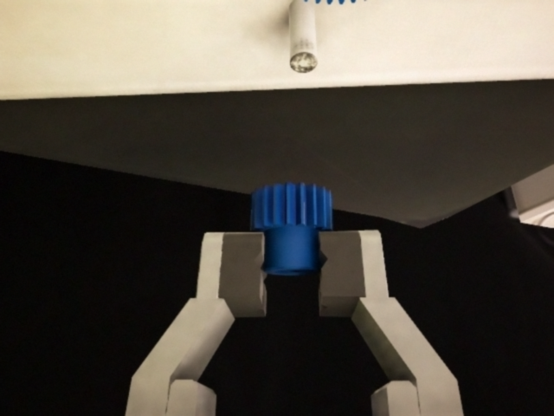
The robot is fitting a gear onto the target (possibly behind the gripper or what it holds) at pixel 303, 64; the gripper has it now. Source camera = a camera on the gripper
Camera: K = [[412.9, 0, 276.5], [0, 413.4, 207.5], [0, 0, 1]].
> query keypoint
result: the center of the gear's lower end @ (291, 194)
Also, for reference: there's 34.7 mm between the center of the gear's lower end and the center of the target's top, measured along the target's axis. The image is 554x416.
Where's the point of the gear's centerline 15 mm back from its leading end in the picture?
(291, 249)
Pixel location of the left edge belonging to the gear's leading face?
(251, 195)
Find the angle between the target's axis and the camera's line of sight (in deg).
46
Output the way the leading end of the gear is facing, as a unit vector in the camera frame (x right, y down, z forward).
[0.00, -0.96, 0.27]
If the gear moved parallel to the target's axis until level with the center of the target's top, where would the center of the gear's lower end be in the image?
(289, 93)
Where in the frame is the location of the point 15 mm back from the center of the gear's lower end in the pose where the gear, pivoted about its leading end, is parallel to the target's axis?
(292, 247)
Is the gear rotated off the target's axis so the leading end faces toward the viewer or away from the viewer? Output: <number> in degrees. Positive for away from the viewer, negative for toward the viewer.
-9
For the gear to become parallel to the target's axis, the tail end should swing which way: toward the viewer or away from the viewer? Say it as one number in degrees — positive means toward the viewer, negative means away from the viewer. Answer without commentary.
9
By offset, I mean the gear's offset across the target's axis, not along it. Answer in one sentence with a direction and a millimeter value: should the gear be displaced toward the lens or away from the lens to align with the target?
It should be displaced 11.9 mm toward the lens.
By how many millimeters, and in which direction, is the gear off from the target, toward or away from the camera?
11.9 mm away from the camera
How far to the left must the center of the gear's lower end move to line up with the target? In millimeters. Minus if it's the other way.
-4.4
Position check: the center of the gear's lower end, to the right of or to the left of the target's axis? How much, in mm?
4.4 mm left
